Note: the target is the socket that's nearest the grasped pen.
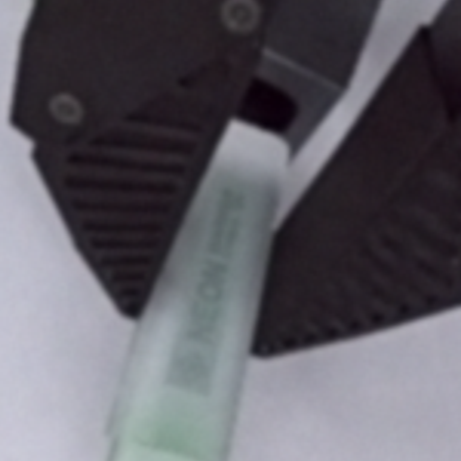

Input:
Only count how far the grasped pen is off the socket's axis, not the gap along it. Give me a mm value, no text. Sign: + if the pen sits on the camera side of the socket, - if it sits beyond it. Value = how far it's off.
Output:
-5.9
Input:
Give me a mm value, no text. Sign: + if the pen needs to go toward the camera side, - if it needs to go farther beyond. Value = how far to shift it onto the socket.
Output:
5.9
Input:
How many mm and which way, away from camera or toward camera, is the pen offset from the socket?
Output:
5.9 mm away from the camera.
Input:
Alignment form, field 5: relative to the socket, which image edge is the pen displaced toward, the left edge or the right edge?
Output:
Right edge
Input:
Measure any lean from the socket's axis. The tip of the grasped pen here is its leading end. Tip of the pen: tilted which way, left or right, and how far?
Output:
9° to the left
